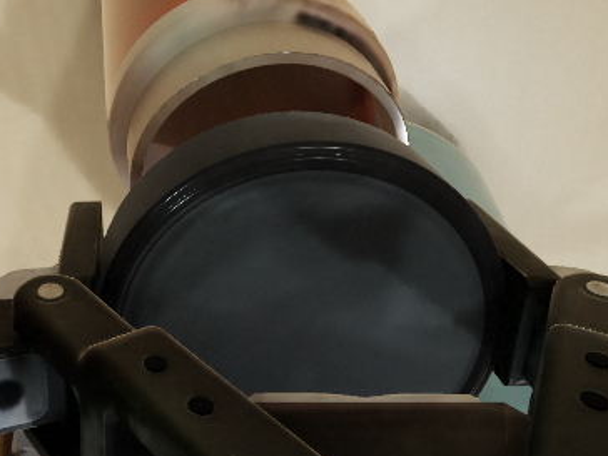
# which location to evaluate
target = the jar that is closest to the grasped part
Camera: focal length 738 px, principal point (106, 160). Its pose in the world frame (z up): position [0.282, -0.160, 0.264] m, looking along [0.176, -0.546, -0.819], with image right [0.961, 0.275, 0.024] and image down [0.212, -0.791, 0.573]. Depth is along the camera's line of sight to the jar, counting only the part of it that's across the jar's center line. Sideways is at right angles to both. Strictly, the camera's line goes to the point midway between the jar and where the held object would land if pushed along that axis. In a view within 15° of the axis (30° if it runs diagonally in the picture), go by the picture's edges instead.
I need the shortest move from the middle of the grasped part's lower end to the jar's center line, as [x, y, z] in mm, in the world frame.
[3.7, 3.2, 0.0]

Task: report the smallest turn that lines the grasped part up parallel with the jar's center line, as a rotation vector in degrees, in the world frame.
[13, 6, 0]

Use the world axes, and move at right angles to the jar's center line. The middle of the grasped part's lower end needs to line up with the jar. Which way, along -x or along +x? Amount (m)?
0.0037 m +x

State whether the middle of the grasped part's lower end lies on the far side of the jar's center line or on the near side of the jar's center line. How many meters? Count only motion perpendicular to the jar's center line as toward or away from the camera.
0.0003 m to the far side

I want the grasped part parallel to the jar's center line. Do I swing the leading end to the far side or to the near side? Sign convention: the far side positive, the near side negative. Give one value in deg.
-14
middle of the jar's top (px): (268, 177)
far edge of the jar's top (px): (298, 272)
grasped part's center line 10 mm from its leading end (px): (291, 314)
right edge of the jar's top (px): (410, 134)
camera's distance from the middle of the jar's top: 18.0 cm
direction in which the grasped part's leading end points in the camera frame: [0.01, -0.35, 0.94]
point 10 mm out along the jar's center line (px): (277, 203)
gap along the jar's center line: 0.0345 m
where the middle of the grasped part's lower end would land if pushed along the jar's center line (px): (249, 184)
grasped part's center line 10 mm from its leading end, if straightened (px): (291, 325)
